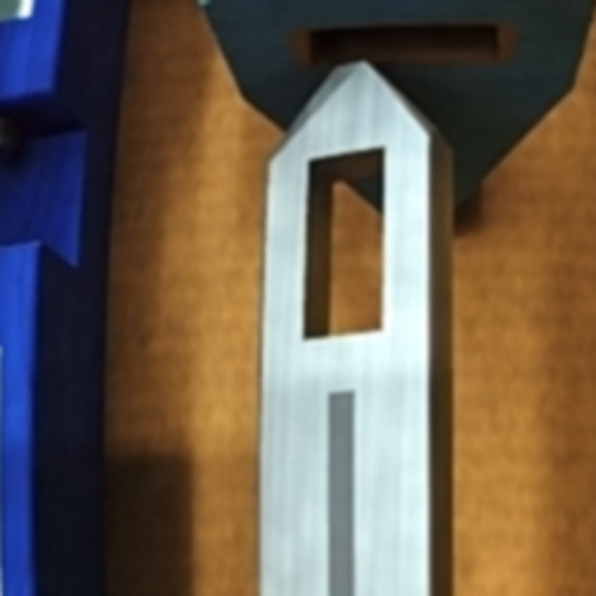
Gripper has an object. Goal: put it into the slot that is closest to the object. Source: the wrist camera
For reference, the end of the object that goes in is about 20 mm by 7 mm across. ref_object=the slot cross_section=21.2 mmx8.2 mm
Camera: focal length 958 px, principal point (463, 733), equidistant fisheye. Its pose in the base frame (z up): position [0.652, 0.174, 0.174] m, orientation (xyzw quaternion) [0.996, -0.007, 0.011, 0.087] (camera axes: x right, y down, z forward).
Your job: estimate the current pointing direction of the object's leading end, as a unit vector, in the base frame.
[0.01, 1.00, -0.03]
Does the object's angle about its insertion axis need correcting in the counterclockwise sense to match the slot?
No.
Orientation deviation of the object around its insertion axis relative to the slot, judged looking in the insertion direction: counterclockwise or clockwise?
counterclockwise
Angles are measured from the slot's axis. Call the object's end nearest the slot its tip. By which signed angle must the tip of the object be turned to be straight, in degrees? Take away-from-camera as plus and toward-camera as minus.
-2°
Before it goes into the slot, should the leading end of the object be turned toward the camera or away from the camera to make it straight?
toward
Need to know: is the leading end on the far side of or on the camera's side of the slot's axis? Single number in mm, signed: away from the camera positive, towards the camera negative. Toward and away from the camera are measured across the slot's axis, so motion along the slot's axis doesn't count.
5
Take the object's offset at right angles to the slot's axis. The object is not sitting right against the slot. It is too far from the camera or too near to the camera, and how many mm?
Too far from the camera, by 5 mm.
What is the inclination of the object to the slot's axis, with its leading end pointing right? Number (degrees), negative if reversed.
1
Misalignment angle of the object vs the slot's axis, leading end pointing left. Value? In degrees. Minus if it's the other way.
-1
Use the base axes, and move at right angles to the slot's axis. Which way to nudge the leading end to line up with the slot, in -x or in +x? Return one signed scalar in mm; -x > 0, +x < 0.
-5
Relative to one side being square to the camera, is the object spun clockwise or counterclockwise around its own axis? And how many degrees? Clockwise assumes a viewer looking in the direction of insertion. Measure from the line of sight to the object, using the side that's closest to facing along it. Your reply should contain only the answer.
counterclockwise, 22°
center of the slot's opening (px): (402, 44)
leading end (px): (361, 73)
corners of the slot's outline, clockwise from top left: (301, 30), (502, 24), (498, 60), (310, 66)
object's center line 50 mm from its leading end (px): (354, 490)
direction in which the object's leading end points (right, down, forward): [0.00, -0.99, -0.14]
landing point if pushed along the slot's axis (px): (361, 66)
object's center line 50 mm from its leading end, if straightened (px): (360, 492)
